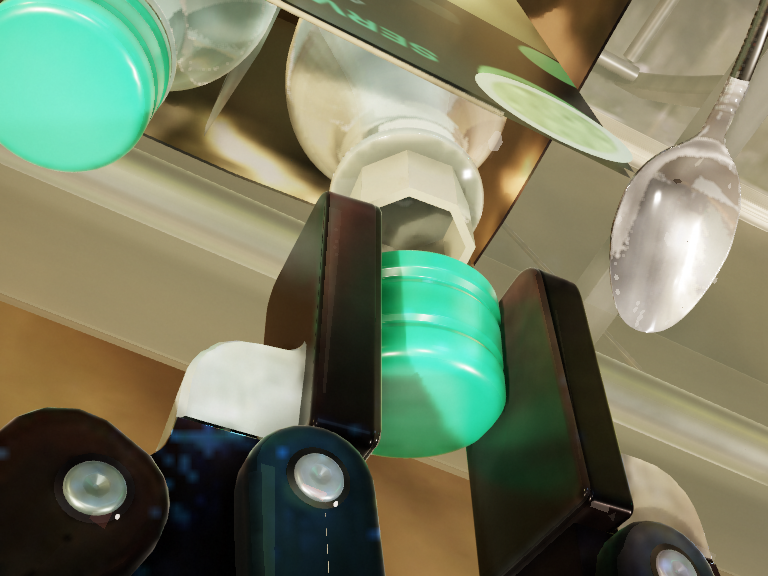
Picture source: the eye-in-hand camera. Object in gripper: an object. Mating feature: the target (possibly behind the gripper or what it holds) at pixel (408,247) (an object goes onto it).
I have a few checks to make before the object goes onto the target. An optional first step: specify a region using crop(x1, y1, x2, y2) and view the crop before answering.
crop(270, 120, 610, 460)
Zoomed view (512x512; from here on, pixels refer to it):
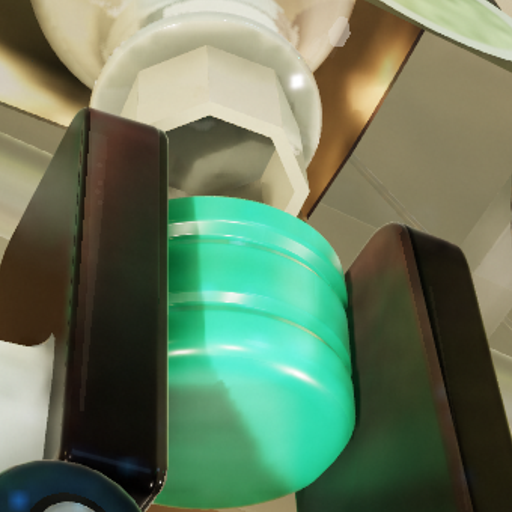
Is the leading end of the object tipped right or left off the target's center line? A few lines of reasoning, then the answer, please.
Leading end at [206, 283]
10 mm back along its center line: [204, 373]
If it were straight, that would be at [209, 348]
The difference has a component of 5.9 px left
At about 11.57 px/mm, that's 5.9 / 11.57 = 0.5 mm
Its rear end leans asin(0.5 / 10) = 3° that way, so its leading end points right
=> right
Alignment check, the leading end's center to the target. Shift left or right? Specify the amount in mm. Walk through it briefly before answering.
Leading end at [206, 283], target at [208, 192]
Gap along the axis ≈ 16.4 mm
Pushed straight on, it lands at [201, 194]
Its miss has a component of 6.3 px left
Scale that way ≈ 9.81 px/mm
Offset = 6.3 / 9.81 = 0.6 mm
=> 0.6 mm right
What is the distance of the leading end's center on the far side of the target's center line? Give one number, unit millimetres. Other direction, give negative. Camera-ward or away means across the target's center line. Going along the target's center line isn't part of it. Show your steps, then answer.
Leading end at [206, 283], target at [208, 192]
Gap along the axis ≈ 16.4 mm
Pushed straight on, it lands at [201, 194]
Its miss has a component of 1.6 px away from the camera
Scale that way ≈ 8.5 px/mm
Offset = 1.6 / 8.5 = 0.2 mm
=> 0.2
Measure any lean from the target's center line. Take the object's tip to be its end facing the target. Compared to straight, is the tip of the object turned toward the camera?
Yes
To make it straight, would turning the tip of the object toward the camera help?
No
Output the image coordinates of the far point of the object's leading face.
[212, 364]
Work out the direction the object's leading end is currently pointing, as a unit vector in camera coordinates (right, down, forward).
[0.03, -0.76, 0.65]
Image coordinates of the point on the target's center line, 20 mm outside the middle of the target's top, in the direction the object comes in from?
[214, 303]
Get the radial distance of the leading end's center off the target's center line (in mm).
0.7
